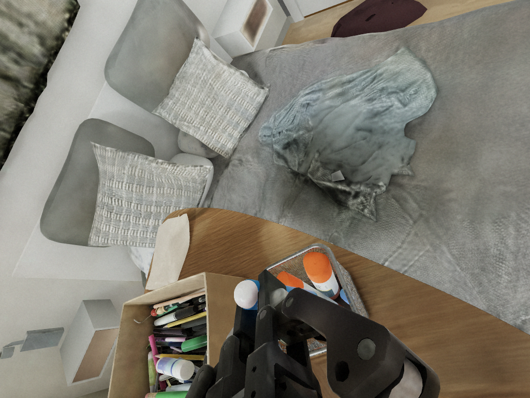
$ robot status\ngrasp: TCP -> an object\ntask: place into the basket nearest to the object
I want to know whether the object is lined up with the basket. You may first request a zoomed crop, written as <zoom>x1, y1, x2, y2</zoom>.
<zoom>200, 118, 480, 398</zoom>
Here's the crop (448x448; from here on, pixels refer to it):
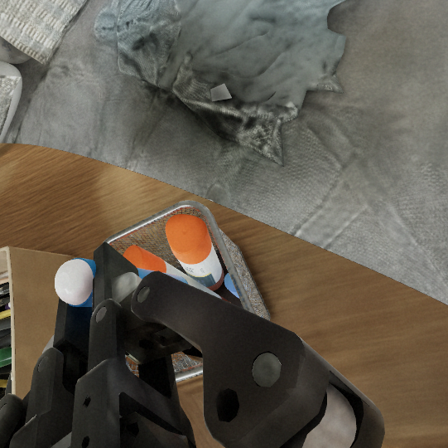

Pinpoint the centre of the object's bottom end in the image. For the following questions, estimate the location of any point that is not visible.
(176, 290)

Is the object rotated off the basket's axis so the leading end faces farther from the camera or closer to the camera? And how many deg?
0°

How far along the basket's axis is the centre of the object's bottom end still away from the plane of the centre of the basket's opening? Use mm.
20 mm

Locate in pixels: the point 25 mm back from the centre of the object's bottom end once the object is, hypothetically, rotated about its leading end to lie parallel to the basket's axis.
(157, 289)

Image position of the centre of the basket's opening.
(165, 289)

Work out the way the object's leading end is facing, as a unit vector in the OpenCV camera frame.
[0.56, 0.36, 0.75]

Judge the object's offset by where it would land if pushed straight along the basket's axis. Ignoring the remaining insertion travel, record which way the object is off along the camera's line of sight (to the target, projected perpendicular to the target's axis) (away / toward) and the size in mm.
Toward, 17 mm

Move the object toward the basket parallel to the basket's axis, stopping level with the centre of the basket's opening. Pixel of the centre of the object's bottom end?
(189, 291)

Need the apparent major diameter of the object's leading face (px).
32

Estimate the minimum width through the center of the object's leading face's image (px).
26

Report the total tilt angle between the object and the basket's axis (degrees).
1
